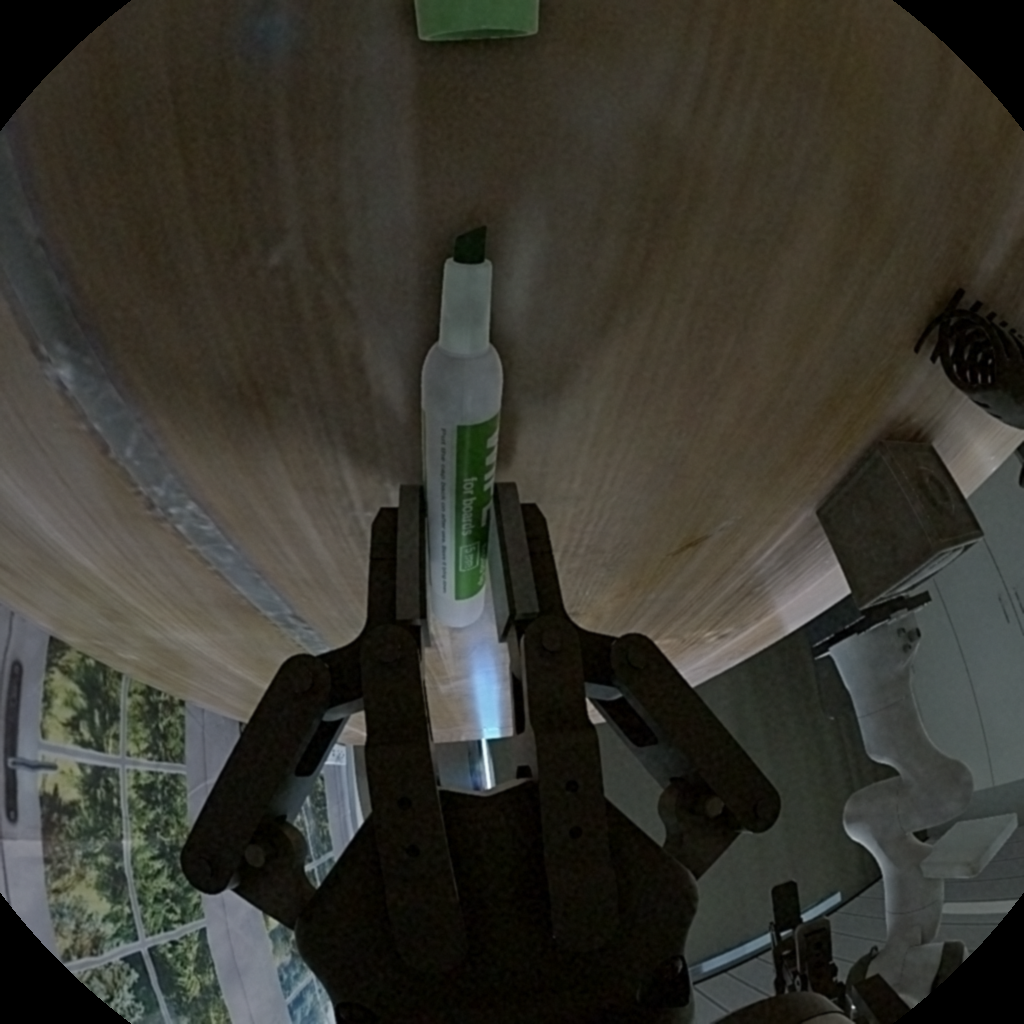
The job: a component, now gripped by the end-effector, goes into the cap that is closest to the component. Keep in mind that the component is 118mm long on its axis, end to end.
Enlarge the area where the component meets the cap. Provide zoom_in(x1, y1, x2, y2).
zoom_in(180, 0, 710, 530)
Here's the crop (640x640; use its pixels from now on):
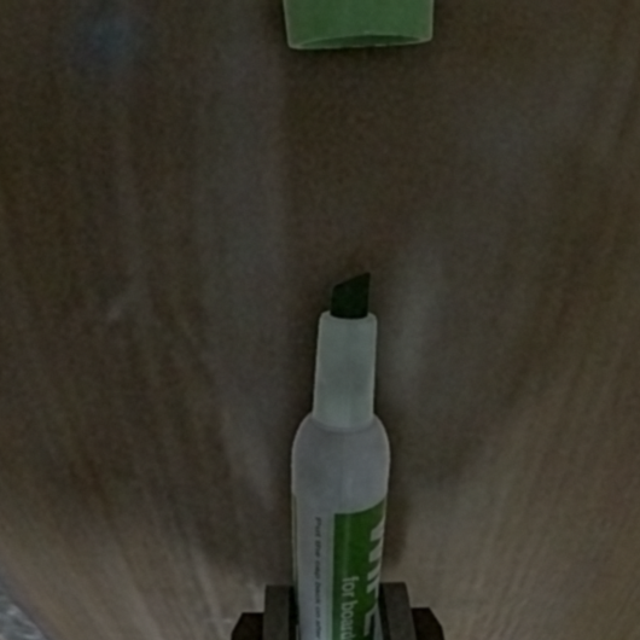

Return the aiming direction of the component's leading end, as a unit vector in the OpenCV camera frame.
[0.10, -0.67, -0.74]

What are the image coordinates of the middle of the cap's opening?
[360, 41]

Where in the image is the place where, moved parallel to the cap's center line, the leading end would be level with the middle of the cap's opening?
[344, 43]

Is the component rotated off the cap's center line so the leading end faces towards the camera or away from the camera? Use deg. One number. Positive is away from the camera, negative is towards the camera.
8

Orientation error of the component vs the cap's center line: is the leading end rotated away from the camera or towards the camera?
away

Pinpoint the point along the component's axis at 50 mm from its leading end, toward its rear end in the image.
[342, 546]

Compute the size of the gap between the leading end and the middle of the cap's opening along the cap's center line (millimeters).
32.2 mm

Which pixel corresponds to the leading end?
[358, 271]

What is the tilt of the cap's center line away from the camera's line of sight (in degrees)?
84°

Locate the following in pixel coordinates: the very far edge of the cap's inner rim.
[359, 46]

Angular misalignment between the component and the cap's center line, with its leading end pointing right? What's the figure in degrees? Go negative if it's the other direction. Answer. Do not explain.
8

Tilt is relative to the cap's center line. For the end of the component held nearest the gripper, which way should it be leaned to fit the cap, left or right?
right

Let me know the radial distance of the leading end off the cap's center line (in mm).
2.8 mm
